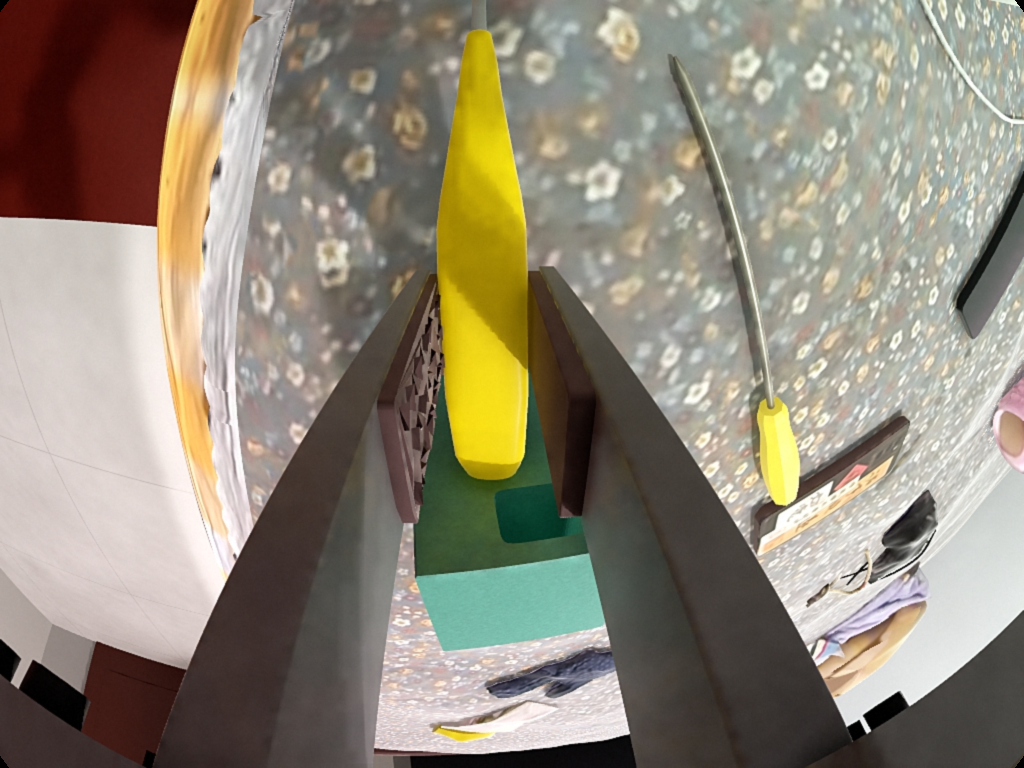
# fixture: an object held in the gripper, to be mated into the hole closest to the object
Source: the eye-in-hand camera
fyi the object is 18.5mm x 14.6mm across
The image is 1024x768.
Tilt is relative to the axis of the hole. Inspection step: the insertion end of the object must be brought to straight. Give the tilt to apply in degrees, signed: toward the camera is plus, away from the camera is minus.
-10°
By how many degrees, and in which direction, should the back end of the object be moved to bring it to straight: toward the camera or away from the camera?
10°, toward the camera
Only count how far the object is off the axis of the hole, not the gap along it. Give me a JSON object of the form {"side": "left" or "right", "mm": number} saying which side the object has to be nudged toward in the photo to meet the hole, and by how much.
{"side": "right", "mm": 12}
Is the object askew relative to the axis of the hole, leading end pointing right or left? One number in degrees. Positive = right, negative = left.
1
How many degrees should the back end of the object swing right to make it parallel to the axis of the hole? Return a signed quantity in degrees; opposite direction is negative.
1
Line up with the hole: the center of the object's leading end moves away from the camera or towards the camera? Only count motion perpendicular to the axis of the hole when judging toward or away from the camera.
Towards
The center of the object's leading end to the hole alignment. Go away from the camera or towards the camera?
Towards
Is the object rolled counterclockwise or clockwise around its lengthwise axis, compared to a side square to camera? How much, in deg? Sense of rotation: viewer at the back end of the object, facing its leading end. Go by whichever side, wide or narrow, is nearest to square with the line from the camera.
Clockwise, 5°
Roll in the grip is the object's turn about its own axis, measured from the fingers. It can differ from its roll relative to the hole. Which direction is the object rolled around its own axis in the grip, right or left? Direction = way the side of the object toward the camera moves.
Left
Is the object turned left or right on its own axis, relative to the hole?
Left
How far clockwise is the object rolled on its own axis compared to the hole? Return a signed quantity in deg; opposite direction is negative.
11
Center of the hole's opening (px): [539, 511]
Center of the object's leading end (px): [491, 467]
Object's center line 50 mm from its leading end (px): [484, 272]
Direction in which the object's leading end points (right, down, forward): [0.01, 0.89, 0.45]
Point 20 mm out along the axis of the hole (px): [543, 453]
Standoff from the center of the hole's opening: 2 mm
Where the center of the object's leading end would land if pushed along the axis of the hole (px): [491, 472]
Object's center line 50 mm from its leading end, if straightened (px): [485, 285]
